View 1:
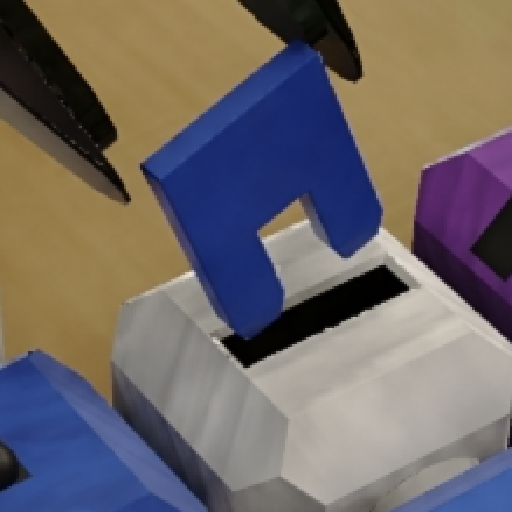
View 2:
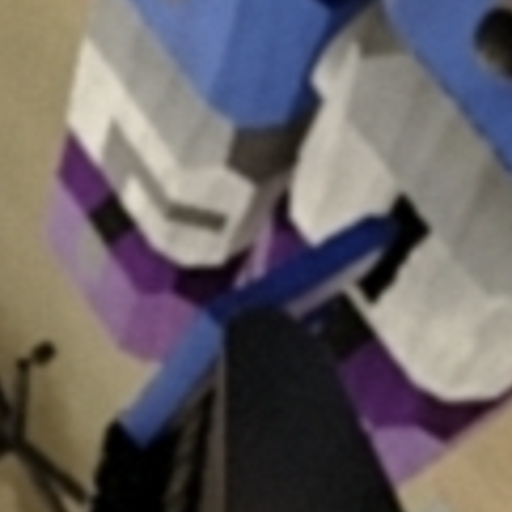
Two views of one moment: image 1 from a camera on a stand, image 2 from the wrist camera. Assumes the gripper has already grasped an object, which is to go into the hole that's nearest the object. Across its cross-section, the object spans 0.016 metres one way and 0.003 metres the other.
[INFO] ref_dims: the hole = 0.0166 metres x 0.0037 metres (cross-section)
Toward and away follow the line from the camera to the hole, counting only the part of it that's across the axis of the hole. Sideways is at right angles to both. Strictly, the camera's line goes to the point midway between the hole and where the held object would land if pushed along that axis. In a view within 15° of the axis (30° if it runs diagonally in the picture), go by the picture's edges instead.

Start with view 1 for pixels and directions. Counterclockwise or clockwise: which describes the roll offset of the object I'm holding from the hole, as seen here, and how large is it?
Counterclockwise, 2.0°.
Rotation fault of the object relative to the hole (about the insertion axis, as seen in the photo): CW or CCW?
CCW
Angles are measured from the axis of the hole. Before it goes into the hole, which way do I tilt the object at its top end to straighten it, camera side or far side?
Far side
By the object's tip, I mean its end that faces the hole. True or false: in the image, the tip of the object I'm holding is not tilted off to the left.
True
